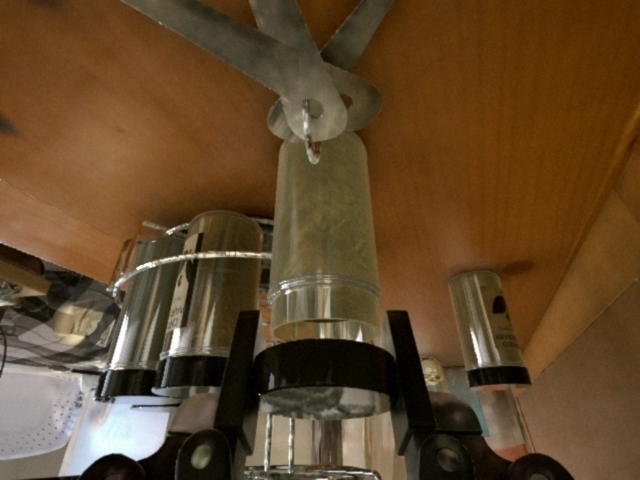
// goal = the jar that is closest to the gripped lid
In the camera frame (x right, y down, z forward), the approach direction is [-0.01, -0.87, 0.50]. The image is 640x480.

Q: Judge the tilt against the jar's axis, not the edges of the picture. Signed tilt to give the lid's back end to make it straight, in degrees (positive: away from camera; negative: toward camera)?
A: +8.1°
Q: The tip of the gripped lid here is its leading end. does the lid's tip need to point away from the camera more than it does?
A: no
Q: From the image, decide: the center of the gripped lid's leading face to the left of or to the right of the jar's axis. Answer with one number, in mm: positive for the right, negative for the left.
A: -0.3
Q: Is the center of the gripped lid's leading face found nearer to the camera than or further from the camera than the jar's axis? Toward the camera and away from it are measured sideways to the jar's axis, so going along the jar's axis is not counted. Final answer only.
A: nearer
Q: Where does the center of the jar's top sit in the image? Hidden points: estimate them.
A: (324, 334)
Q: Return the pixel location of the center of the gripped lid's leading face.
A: (324, 364)
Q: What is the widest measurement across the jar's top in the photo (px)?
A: 111
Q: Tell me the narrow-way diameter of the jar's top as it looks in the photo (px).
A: 29
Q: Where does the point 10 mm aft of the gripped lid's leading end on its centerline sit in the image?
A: (324, 397)
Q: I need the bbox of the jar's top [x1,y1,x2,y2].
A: [269, 317, 380, 346]
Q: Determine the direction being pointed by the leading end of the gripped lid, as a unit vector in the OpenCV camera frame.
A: [0.00, -0.79, 0.62]
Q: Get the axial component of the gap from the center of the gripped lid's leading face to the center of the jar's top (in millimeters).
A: 12.2
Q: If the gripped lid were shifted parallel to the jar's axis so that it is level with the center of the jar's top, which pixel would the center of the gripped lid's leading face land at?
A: (323, 327)
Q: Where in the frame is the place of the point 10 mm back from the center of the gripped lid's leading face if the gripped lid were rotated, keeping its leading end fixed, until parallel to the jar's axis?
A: (324, 398)
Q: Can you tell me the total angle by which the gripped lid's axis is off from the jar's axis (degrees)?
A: 8.1
